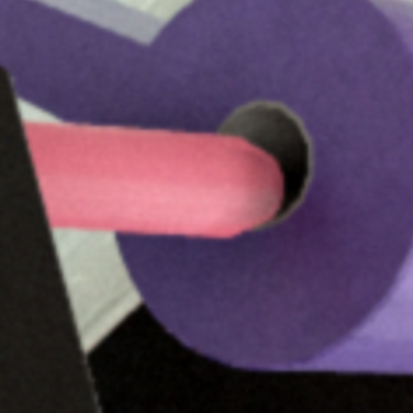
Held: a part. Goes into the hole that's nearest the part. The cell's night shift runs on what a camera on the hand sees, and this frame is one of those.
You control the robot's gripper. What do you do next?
Swing the part's tail end 2.4° toward the top of the picture and 10.5° toward the viewer, pivoting on its leading end. Move the part 2.3 mm toward the top of the picture and 2.6 mm away from the viewer. Then guide it straight in.
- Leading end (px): (259, 188)
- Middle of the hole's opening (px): (259, 164)
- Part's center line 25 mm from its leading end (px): (63, 171)
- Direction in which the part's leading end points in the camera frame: [0.75, 0.14, 0.64]
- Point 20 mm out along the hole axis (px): (135, 145)
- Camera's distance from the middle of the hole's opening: 21.0 cm
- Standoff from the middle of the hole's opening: 2.9 mm
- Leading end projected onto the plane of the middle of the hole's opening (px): (276, 191)
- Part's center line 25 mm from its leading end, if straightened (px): (98, 165)
